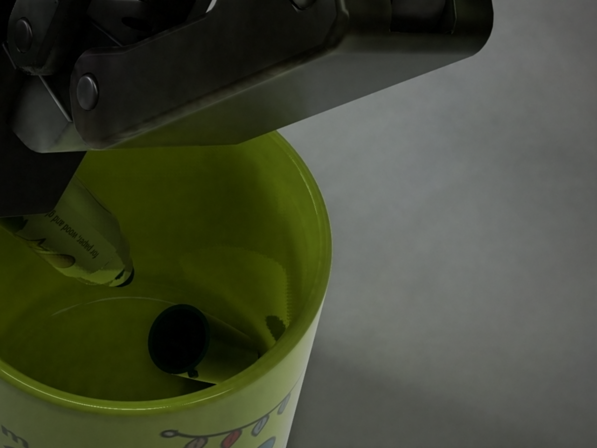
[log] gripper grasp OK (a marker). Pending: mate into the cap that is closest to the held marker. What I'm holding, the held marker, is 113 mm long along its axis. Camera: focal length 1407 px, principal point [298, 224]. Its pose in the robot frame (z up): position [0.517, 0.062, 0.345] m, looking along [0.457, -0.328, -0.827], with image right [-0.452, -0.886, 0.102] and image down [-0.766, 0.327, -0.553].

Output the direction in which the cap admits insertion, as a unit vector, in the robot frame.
[0.02, -0.57, -0.82]
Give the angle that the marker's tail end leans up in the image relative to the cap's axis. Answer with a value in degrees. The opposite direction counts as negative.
9
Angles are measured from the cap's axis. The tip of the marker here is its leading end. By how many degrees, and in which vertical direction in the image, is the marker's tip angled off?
9° down
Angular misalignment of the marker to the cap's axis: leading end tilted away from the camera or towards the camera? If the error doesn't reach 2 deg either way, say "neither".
Away
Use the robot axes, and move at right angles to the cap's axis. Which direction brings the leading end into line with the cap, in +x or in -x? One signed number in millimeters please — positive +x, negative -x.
-2.7
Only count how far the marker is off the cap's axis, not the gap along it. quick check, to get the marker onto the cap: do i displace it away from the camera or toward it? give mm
away from the camera, 3.0 mm
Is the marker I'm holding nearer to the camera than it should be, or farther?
It's nearer than it should be.
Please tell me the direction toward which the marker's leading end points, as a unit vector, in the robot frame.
[0.01, -0.40, -0.92]
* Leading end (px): [126, 278]
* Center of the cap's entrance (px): [178, 338]
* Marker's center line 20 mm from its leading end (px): [91, 247]
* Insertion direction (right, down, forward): [0.41, 0.25, 0.87]
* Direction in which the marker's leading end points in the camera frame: [0.26, 0.37, 0.89]
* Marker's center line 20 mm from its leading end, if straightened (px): [77, 258]
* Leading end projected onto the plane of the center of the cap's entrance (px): [201, 309]
